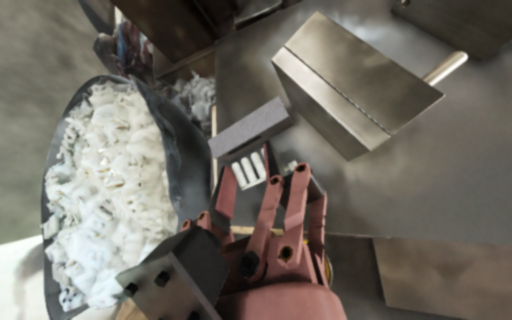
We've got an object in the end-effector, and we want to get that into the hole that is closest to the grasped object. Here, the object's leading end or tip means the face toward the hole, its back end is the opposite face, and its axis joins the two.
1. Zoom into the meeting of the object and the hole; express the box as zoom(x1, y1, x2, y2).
zoom(180, 110, 280, 210)
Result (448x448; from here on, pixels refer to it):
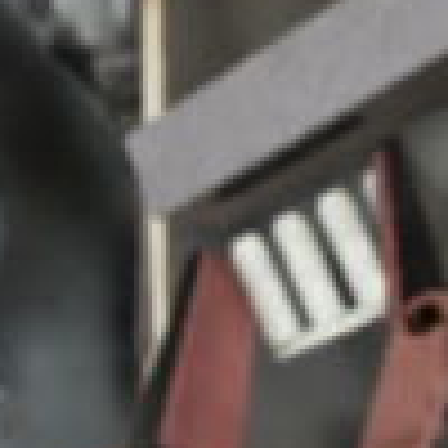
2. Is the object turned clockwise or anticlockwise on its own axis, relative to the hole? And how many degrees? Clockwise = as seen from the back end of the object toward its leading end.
Anticlockwise, 1 degree
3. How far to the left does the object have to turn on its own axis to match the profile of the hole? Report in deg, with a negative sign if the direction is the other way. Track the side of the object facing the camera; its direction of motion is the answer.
-1
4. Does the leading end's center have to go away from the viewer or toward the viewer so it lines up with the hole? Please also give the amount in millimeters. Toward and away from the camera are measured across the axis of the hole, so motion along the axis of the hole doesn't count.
Unclear from this view: somewhere between 13.0 mm away and 30.0 mm away. I'd look again from closer, or from another side.
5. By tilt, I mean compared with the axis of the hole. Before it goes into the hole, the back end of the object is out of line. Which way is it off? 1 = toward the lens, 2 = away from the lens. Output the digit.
2
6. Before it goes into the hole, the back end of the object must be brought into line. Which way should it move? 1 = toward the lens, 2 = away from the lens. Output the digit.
1
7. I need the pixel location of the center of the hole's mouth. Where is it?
[287, 159]
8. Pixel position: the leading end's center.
[307, 206]
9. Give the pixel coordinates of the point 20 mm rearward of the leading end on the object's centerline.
[340, 280]
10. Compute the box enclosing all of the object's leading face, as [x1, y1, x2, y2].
[225, 162, 393, 245]
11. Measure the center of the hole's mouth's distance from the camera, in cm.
20.0 cm
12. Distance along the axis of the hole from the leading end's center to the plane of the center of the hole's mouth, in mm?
20.0 mm
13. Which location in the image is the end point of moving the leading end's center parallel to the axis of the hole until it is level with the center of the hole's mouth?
[278, 135]
